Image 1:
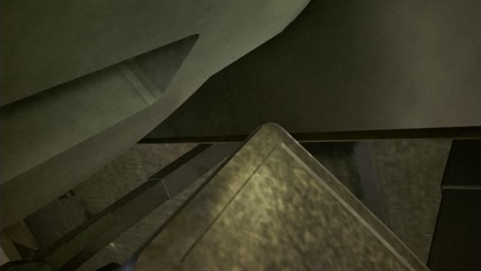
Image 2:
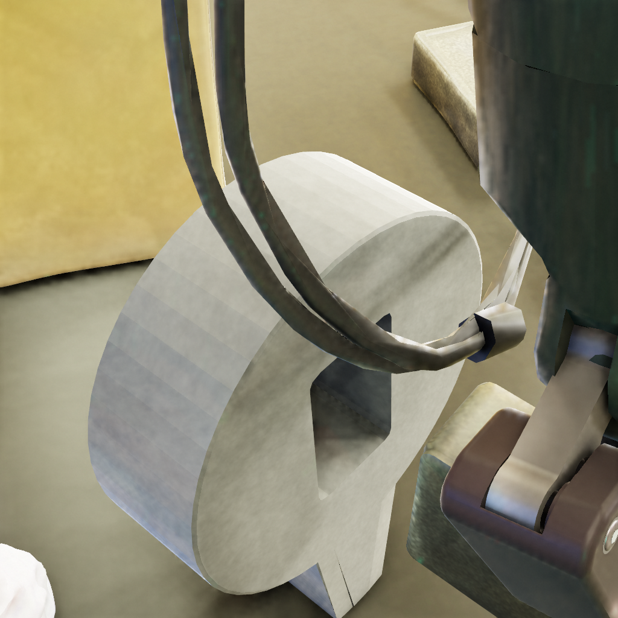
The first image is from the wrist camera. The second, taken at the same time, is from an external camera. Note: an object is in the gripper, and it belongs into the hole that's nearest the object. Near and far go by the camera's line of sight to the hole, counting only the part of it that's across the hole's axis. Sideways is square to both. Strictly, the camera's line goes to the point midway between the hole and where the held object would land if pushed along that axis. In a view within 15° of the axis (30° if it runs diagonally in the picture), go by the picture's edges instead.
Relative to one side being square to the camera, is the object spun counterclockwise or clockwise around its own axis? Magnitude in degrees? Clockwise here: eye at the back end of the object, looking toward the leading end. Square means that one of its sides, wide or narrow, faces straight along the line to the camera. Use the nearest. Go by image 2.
33 degrees clockwise

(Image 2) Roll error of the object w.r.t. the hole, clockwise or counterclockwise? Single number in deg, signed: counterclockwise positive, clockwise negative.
-2

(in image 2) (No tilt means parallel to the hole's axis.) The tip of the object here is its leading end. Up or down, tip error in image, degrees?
Down 2°

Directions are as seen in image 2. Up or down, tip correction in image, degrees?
Up 2°

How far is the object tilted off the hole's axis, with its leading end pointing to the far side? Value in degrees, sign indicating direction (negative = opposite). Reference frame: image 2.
-4

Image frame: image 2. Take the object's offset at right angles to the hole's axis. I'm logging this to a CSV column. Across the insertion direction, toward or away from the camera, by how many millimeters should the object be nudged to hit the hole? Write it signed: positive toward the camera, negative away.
3

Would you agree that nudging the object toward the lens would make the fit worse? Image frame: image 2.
No
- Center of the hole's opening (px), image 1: (93, 109)
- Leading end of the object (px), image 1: (186, 197)
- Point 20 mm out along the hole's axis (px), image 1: (149, 176)
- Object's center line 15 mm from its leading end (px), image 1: (232, 244)
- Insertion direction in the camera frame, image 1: [-0.65, -0.76, 0.02]
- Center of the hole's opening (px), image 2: (354, 410)
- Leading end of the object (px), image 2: (438, 466)
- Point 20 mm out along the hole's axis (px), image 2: (408, 447)
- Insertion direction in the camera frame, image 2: [-0.74, -0.46, 0.50]
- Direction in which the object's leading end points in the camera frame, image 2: [-0.78, -0.45, 0.43]
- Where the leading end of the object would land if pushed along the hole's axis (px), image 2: (358, 413)
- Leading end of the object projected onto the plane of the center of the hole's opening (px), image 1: (105, 101)
